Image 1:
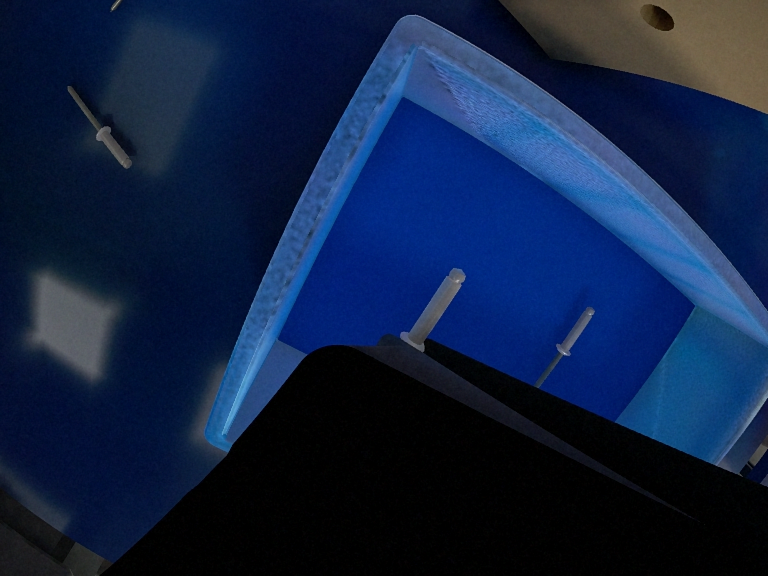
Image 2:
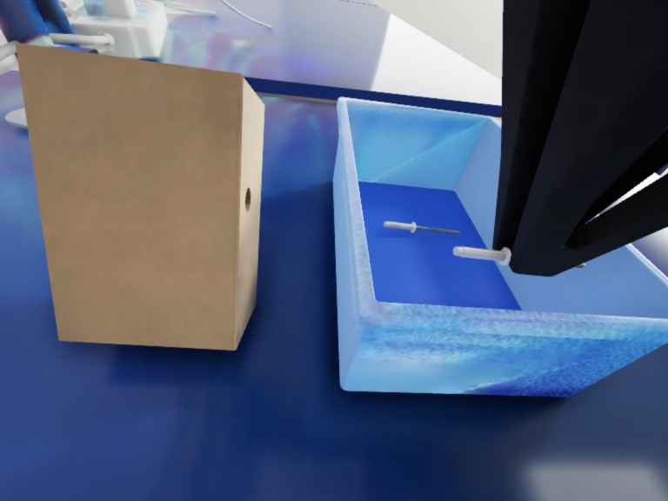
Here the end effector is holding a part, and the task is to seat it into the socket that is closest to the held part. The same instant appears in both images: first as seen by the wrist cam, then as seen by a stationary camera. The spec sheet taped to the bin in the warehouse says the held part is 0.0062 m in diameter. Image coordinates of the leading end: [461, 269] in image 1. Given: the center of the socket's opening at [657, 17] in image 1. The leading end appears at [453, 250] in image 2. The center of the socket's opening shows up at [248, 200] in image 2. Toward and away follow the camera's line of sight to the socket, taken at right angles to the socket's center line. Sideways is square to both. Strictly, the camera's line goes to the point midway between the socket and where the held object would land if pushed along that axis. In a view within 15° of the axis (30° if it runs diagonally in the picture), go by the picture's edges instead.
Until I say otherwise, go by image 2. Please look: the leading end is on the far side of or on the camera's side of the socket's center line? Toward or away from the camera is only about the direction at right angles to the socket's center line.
camera's side
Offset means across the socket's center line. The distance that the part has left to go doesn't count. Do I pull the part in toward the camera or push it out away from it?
Push it out away from the camera, 1.6 mm.
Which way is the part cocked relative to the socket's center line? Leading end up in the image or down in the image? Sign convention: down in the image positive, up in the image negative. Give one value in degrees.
-1
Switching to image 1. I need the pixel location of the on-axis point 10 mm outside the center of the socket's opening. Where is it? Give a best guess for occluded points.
[641, 51]
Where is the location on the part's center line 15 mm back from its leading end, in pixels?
[419, 332]
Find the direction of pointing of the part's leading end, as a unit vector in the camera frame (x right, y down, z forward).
[0.50, -0.82, -0.28]
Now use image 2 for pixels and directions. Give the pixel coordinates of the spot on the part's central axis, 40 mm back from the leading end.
[567, 263]
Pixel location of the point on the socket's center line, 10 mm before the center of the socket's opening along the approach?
[281, 203]
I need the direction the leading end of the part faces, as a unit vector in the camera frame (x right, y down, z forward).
[-0.99, -0.11, -0.09]
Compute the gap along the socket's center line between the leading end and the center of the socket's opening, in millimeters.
65.9 mm
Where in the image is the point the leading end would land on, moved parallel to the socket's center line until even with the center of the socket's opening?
[244, 231]
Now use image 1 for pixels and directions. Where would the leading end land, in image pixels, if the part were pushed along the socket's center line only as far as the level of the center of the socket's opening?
[613, 3]
